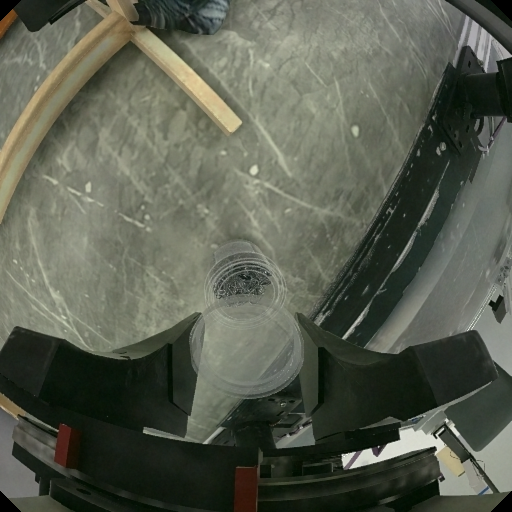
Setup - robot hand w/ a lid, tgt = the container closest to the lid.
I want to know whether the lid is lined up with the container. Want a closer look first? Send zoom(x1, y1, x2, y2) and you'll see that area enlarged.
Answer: zoom(170, 200, 360, 390)
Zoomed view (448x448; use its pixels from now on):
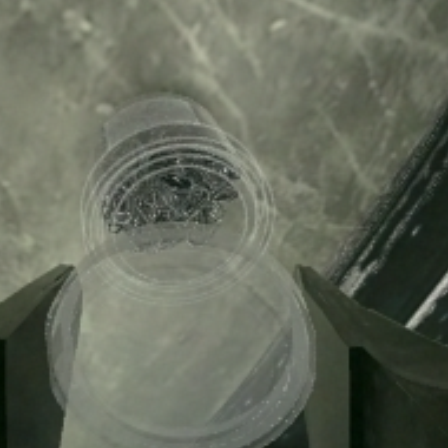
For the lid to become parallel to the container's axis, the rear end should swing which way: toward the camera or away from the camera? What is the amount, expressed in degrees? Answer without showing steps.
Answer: away, 16 deg
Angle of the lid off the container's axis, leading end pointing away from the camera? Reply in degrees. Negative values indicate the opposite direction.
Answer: 16
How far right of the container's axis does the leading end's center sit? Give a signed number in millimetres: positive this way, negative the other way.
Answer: -8.8
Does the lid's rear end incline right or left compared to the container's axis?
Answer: left
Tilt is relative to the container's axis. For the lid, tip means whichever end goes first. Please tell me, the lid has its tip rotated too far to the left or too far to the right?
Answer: Too far to the right.
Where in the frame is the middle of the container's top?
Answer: (181, 229)
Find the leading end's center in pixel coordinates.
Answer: (181, 341)
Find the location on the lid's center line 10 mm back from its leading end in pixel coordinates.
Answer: (178, 364)
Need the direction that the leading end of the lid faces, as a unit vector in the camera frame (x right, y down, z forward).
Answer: [0.02, -0.15, 0.99]
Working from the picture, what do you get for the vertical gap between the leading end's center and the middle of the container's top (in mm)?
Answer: 47.4 mm
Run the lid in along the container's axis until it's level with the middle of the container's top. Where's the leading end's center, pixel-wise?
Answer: (152, 234)
